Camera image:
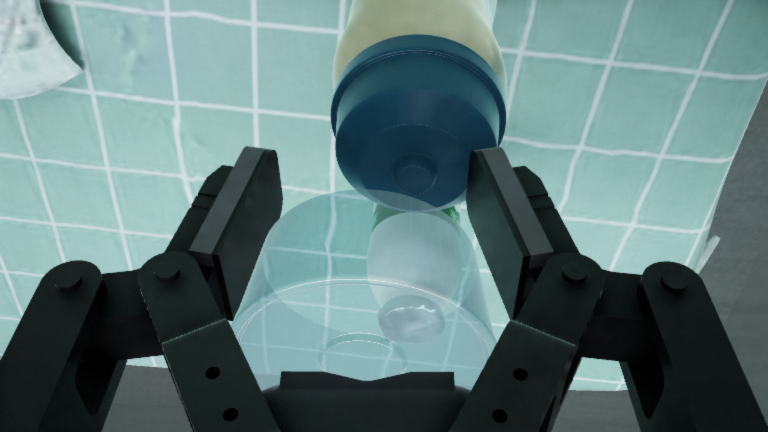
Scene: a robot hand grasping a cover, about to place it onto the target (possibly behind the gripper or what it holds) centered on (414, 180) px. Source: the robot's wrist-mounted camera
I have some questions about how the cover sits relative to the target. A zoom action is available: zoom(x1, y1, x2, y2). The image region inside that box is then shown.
zoom(200, 70, 550, 420)
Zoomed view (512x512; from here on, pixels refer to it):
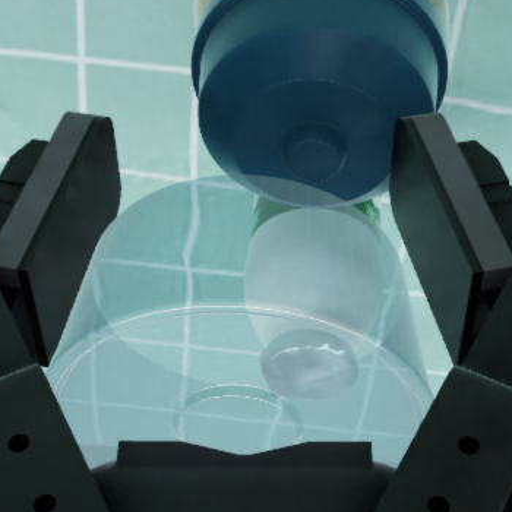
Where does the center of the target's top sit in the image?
(313, 162)
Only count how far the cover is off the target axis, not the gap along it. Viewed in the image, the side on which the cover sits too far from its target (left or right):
Left
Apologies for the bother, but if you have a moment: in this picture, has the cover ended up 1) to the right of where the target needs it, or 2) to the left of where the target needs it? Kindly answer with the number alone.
2
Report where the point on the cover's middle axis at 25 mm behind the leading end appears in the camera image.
(237, 428)
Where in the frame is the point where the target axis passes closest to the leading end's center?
(305, 307)
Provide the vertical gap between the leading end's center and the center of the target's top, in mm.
33.2 mm
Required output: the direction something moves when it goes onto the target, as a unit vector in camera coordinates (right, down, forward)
[0.06, -0.70, 0.71]
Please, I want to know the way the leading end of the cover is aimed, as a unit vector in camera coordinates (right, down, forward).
[0.04, -0.70, 0.72]
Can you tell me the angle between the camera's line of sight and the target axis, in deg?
42.2°
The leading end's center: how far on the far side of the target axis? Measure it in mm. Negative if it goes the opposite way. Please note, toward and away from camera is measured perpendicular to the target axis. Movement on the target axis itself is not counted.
-2.8
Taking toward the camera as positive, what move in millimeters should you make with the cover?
-2.8 mm
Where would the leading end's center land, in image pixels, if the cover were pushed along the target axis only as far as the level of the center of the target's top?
(262, 146)
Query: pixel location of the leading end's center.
(247, 290)
